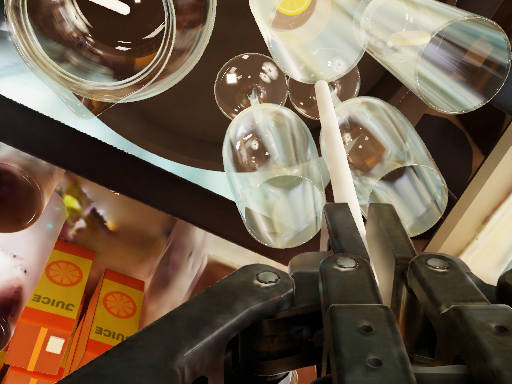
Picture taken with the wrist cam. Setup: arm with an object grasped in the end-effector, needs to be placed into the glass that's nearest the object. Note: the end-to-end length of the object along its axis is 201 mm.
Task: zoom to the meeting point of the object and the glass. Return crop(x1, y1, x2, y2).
crop(170, 0, 460, 290)
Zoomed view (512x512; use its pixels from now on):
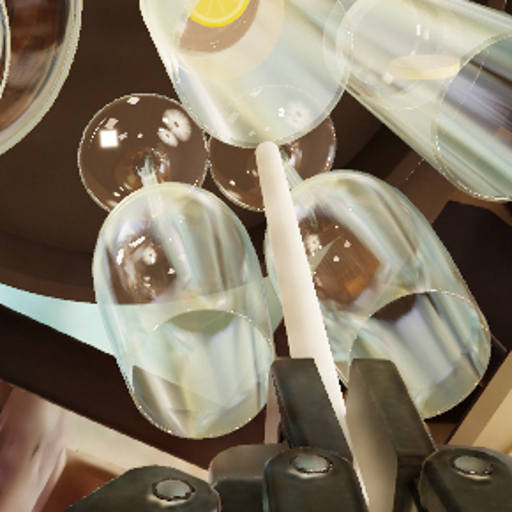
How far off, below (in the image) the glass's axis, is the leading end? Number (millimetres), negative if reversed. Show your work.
Leading end at [267, 153], glass at [263, 58]
Gap along the axis ≈ 2.9 mm
Pushed straight in, it lands at [265, 150]
Its miss has a component of 92.5 px toward the bottom of the picture
Scale that way ≈ 3.02 px/mm
Offset = 92.5 / 3.02 = 30.6 mm
Final answer: 30.6
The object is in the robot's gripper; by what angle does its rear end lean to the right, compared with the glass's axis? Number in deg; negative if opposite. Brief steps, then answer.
Leading end at [267, 153]
50 mm back along its center line: [277, 200]
If it were straight, that would be at [302, 199]
The difference has a component of 24.3 px to the left
At about 3.37 px/mm, that's 24.3 / 3.37 = 7.2 mm
Its rear end leans asin(7.2 / 50) = 8° that way, so its leading end points to the right
Final answer: -8
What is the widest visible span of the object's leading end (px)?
24
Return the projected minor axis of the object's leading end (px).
22
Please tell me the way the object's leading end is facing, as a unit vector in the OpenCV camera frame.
[0.05, -0.44, 0.90]
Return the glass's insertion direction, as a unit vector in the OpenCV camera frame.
[-0.10, -0.44, 0.89]
